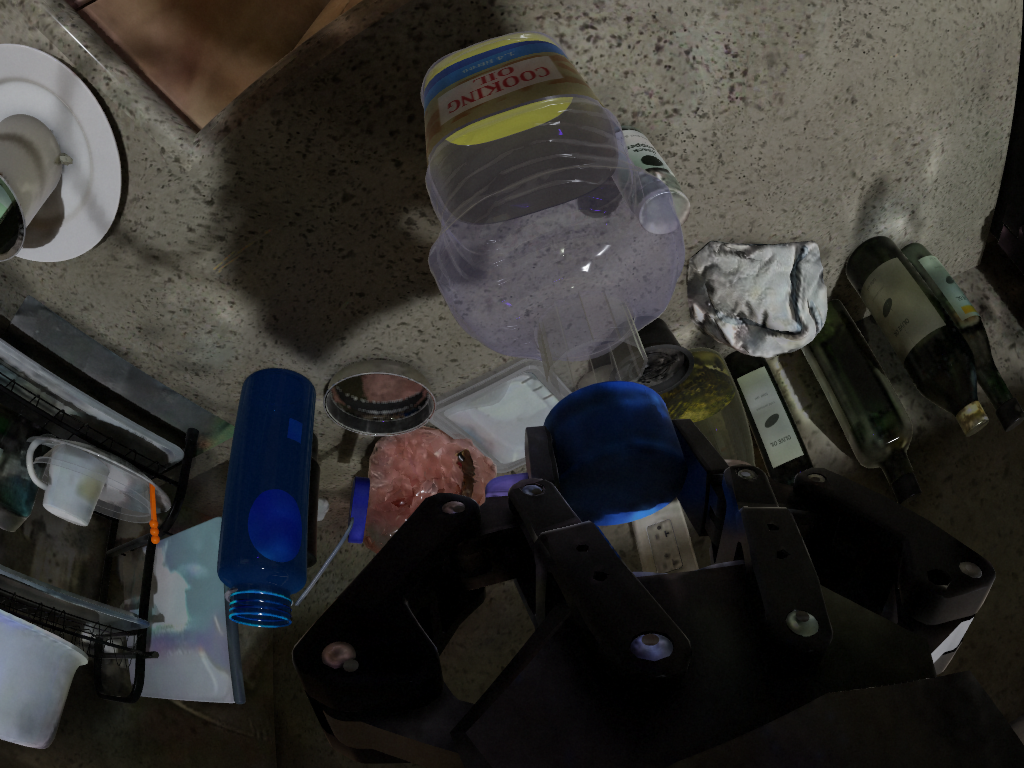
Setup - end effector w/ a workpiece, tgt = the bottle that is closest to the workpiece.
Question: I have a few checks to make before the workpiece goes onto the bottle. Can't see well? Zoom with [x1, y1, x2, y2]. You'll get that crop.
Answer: [510, 280, 770, 540]
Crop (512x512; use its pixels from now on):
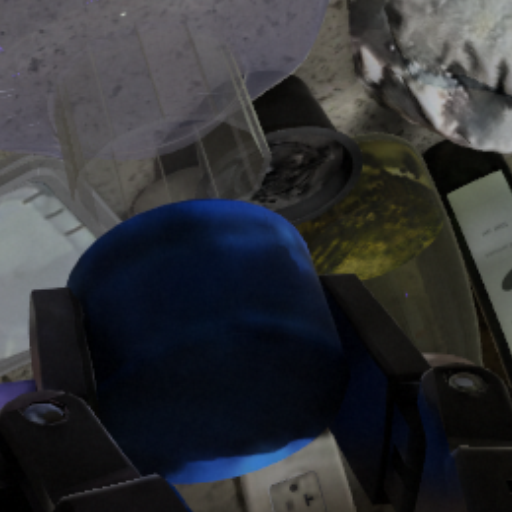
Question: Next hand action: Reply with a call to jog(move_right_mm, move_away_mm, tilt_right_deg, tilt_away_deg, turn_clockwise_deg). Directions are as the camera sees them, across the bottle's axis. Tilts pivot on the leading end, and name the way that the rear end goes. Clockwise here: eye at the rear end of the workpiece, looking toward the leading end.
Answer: jog(2.4, -0.3, 1, 9, 0)
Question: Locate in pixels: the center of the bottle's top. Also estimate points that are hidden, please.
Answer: (172, 181)
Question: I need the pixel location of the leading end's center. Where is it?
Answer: (187, 283)
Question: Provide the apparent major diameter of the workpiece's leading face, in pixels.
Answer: 249
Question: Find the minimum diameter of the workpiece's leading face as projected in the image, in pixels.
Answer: 157
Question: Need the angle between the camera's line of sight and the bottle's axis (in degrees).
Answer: 55
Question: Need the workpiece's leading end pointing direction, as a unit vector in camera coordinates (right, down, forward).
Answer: [-0.07, -0.71, 0.70]
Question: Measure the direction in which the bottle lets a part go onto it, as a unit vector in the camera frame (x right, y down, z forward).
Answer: [-0.13, -0.80, 0.59]
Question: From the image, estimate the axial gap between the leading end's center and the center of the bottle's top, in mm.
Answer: 20.5
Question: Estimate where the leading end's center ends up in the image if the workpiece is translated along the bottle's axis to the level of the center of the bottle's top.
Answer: (160, 185)
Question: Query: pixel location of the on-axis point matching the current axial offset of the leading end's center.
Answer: (200, 278)
